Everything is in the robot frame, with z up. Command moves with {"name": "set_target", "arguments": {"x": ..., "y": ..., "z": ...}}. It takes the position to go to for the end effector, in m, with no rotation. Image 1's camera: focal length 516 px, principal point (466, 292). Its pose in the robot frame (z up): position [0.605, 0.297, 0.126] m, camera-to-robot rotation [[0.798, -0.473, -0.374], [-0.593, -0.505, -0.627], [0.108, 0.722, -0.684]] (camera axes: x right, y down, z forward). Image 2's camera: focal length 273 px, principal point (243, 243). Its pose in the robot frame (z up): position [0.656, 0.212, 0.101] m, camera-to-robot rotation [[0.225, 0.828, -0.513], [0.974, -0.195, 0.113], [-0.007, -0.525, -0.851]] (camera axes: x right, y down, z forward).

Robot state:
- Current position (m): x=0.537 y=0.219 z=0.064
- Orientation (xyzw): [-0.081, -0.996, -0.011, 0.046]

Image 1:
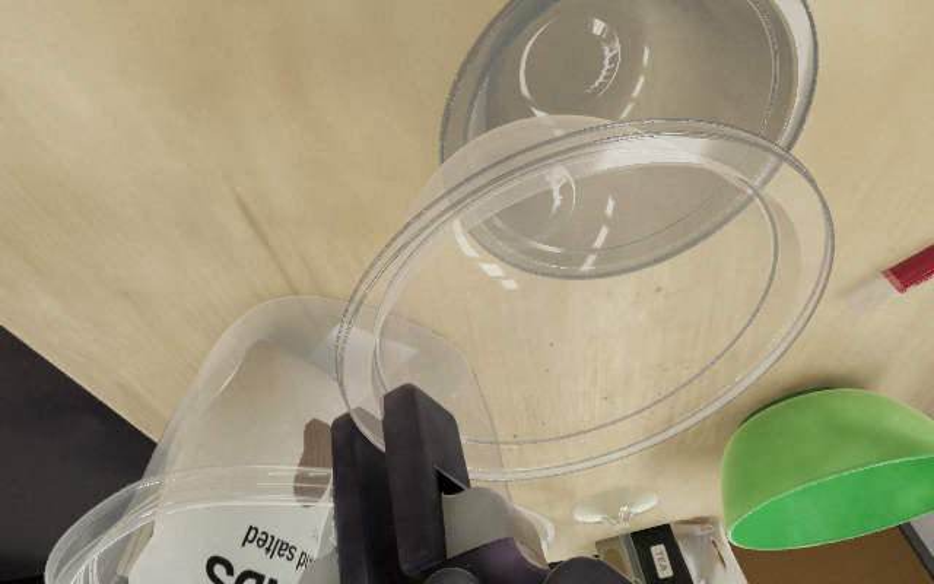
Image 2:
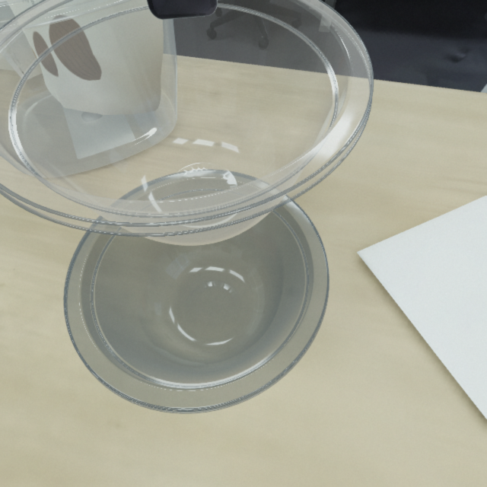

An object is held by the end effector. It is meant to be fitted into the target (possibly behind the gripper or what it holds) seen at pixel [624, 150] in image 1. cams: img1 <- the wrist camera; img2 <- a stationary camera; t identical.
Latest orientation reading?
[-0.081, -0.996, -0.011, 0.046]
